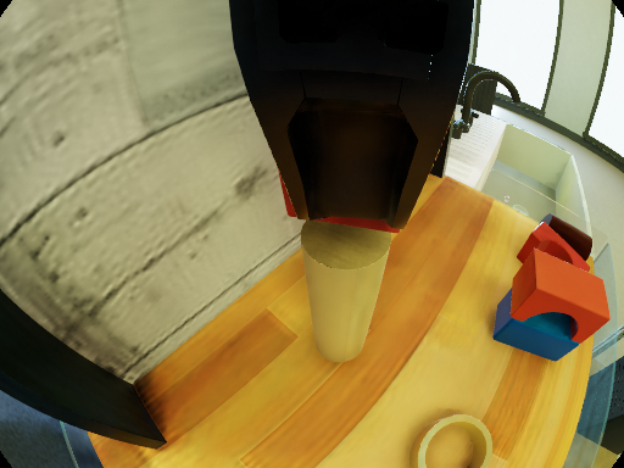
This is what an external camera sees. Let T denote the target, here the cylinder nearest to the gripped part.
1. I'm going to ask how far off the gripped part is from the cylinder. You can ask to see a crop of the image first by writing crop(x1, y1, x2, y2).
crop(250, 120, 430, 300)
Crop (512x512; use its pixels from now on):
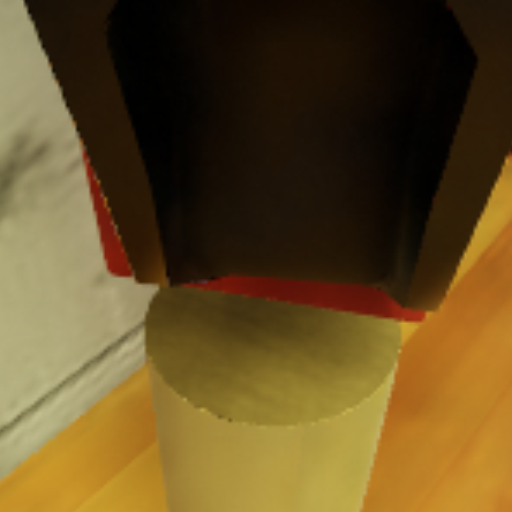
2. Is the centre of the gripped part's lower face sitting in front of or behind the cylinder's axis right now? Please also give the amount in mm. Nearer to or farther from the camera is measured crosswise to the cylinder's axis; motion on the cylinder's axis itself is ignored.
behind, 3.2 mm
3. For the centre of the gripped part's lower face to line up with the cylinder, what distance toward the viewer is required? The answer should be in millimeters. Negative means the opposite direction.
3.2
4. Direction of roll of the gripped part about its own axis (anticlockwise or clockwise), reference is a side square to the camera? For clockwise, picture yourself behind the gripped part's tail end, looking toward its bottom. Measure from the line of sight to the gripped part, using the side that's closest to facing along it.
clockwise
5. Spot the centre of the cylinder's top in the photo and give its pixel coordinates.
(273, 322)
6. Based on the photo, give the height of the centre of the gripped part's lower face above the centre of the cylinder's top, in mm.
14.0 mm
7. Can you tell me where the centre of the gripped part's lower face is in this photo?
(292, 204)
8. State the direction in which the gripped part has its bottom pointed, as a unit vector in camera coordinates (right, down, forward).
[0.10, 0.69, 0.71]
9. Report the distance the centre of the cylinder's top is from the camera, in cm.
8.3 cm
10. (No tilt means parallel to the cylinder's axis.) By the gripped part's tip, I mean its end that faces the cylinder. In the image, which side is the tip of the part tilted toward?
Right
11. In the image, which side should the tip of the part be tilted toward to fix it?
Left
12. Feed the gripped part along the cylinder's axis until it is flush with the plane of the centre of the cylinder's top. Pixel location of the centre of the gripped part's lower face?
(287, 303)
